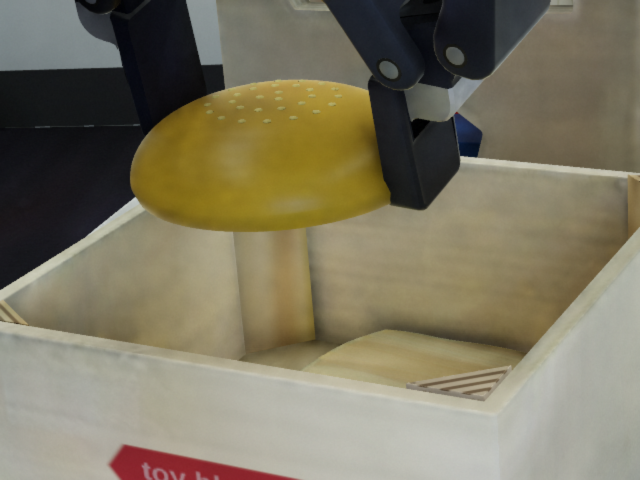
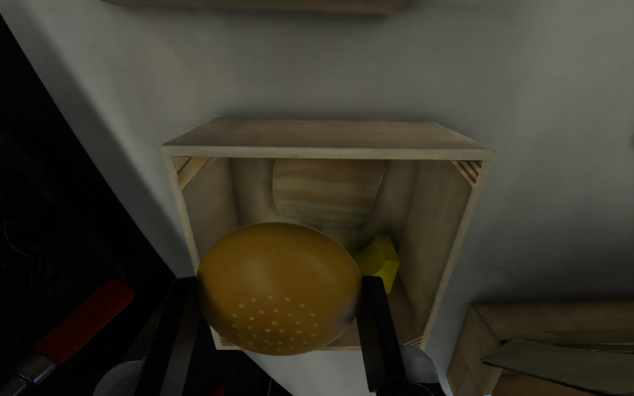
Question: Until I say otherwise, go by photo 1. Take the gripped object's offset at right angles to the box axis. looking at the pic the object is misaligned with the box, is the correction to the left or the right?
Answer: to the right
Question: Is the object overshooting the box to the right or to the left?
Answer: left
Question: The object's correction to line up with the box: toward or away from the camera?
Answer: Toward
